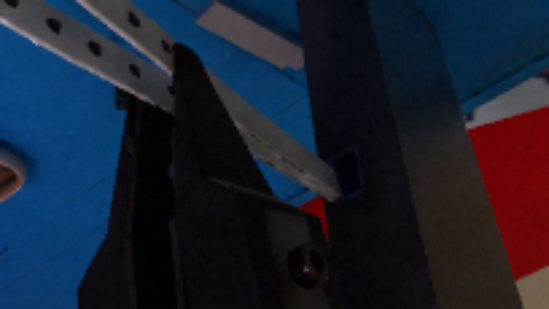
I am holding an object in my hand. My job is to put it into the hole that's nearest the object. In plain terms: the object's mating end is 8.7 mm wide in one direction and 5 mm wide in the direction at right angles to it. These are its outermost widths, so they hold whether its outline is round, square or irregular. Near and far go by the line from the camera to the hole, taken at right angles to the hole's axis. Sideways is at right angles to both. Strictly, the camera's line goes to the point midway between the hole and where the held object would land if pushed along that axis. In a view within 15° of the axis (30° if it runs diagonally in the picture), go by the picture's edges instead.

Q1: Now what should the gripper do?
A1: Tilt the object's tail end 4.2 degrees toward the top of the picture and 4.9 degrees to the near side, pivoting on its leading end. Twist it 9.0 degrees clockwise, as seen from its tail end. Move the object 3.6 mm toward the top of the picture and 1.9 mm to the far side. Then guide it straight in.
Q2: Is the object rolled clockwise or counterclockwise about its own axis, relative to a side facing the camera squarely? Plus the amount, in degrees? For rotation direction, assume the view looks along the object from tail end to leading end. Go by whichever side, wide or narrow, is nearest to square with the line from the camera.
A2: 29.9 degrees clockwise
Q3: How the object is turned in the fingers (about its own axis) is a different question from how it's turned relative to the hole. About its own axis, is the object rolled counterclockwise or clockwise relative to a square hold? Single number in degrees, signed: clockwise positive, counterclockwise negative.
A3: -7.8
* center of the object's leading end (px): [331, 184]
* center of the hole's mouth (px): [346, 173]
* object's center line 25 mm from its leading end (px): [247, 127]
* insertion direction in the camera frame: [0.59, 0.58, 0.56]
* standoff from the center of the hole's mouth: 3.4 mm
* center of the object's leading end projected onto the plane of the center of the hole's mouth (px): [340, 192]
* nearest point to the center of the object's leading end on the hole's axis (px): [337, 166]
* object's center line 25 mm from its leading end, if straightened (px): [258, 124]
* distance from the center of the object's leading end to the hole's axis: 4.0 mm
